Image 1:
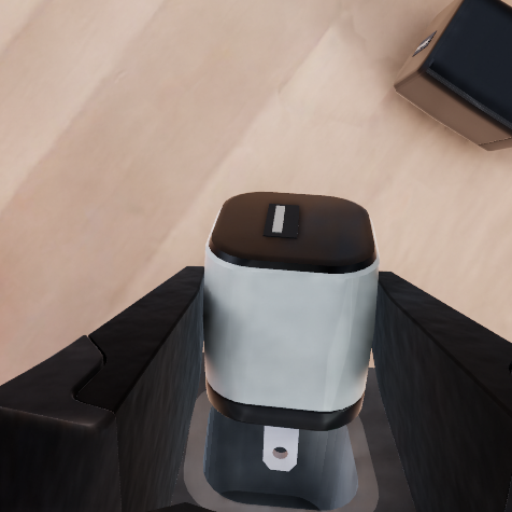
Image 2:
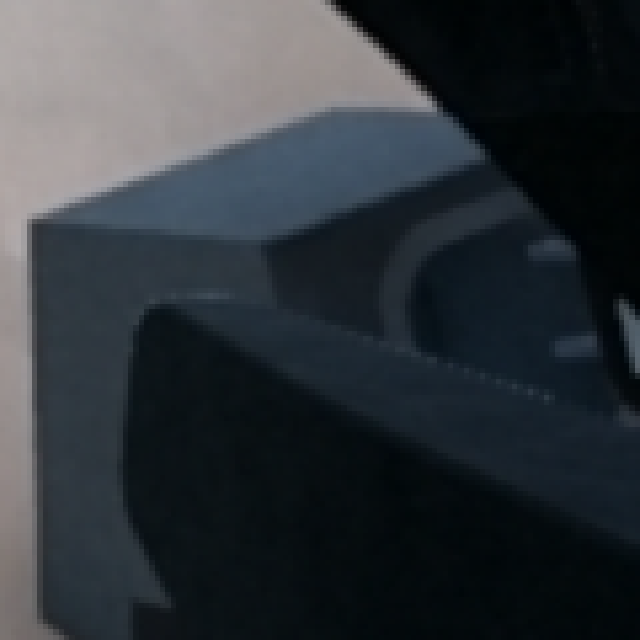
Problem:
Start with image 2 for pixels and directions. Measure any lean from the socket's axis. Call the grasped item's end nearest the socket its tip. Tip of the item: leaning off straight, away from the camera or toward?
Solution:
Toward

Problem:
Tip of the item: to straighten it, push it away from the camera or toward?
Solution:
Away

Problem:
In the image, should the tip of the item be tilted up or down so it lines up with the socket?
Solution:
up

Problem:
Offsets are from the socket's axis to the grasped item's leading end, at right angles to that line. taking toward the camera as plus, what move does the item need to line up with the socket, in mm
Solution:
-2 mm

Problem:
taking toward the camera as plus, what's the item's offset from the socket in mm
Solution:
+2 mm

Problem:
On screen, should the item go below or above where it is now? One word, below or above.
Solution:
below

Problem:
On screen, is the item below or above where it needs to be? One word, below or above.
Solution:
above
